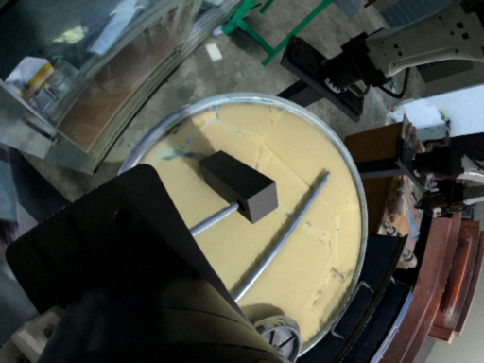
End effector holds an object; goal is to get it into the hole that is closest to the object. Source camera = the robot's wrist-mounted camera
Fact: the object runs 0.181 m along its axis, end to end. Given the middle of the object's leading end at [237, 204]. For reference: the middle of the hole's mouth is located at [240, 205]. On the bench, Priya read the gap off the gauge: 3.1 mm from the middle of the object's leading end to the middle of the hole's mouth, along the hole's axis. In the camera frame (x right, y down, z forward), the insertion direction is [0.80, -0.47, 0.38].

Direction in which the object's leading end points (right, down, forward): [0.79, -0.47, 0.39]
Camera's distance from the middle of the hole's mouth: 18.3 cm
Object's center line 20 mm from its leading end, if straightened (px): [216, 217]
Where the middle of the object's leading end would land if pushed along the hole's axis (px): [240, 202]
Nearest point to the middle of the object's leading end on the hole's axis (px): [237, 207]
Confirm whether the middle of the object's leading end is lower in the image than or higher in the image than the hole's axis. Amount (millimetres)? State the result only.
2.3 mm higher
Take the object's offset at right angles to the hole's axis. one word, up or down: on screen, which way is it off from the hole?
up
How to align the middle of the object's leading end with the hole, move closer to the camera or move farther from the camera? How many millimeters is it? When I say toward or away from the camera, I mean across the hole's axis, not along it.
Hard to tell from this view: probably between 5.0 mm closer and 6.0 mm farther. A closer look or another angle would help.
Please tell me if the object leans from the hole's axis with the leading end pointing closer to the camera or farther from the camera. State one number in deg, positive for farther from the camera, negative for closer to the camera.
0.2
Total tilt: 0.3°
